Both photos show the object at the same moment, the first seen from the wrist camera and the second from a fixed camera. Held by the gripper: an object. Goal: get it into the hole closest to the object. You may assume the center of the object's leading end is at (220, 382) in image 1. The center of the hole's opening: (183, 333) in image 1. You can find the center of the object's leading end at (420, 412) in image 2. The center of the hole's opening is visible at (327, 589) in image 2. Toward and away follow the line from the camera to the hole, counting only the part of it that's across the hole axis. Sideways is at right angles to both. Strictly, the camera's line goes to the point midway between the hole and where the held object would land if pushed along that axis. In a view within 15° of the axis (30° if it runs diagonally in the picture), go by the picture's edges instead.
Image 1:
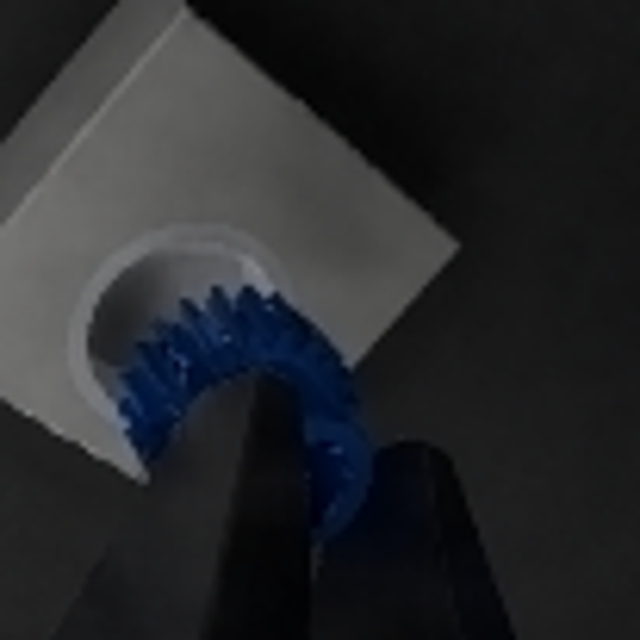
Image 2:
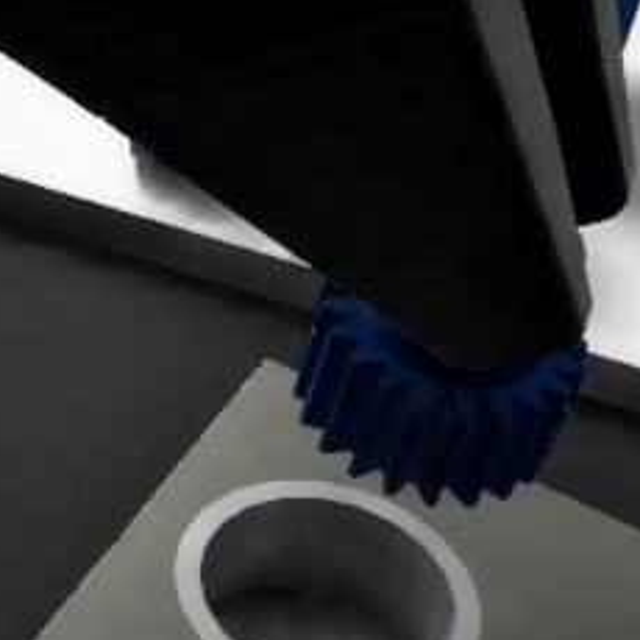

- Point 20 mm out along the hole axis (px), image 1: (241, 421)
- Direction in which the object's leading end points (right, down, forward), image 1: [-0.37, -0.46, 0.81]
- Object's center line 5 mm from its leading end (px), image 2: (437, 370)
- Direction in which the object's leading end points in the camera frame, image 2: [-0.14, 0.72, 0.68]
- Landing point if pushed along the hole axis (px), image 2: (369, 567)
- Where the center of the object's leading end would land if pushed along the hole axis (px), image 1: (165, 299)
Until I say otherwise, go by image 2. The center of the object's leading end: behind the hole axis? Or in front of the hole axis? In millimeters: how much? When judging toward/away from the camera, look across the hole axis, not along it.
4 mm behind
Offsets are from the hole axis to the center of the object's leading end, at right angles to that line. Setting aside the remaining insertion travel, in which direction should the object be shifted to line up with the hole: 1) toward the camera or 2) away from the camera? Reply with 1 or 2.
1
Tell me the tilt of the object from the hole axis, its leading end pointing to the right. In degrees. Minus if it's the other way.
-2
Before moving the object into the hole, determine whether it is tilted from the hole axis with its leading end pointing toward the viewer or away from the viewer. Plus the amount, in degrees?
1° away
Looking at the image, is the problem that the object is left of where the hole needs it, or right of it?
It's right of it.
